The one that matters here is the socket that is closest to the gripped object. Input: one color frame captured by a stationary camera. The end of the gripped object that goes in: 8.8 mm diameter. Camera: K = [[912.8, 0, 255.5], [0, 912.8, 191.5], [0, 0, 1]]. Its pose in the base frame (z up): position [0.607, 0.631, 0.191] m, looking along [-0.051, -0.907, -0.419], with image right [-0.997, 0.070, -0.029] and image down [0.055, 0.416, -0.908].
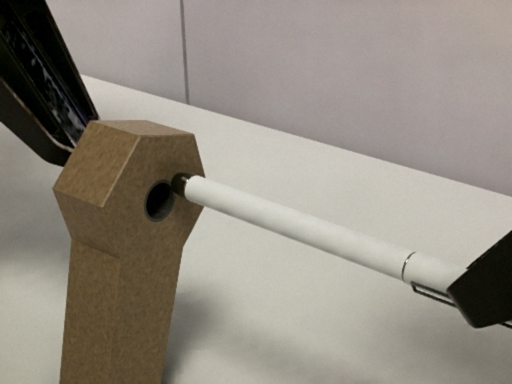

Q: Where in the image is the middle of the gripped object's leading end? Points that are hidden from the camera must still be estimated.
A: (174, 181)

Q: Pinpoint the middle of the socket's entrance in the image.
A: (160, 200)

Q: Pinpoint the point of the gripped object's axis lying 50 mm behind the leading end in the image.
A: (292, 224)

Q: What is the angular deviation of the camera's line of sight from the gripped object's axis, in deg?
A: 48 degrees

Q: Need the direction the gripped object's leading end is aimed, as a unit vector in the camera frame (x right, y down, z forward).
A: [-0.76, -0.27, 0.60]

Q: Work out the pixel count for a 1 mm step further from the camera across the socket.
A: 2.0

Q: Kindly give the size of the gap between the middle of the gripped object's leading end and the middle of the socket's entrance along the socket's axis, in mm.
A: 3 mm

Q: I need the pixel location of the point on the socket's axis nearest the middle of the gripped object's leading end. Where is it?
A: (167, 203)

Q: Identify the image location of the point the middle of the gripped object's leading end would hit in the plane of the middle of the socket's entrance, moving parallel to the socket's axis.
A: (167, 178)

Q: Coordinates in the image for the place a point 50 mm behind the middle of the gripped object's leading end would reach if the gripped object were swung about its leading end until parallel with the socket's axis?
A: (294, 221)

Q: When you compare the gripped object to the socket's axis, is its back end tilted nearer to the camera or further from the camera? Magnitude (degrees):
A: nearer, 1 degree

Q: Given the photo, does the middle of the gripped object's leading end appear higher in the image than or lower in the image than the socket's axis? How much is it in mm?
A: higher, 8 mm

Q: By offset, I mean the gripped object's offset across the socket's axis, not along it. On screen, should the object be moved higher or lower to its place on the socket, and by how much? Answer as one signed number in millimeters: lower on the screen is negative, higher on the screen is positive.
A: -8 mm

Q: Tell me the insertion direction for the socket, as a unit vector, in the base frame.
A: [0.72, -0.69, 0.00]

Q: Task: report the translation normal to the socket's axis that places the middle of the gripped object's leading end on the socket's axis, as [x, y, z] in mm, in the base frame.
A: [2.8, 2.9, -6.7]

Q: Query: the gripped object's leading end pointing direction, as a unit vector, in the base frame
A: [0.71, -0.71, 0.01]

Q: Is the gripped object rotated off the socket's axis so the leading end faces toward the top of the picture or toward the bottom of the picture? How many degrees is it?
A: up, 1 degree

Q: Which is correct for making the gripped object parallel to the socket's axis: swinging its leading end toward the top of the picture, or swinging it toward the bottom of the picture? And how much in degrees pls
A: down, 1 degree

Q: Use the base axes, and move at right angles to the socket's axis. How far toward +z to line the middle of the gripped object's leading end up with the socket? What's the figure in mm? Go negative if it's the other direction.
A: -7
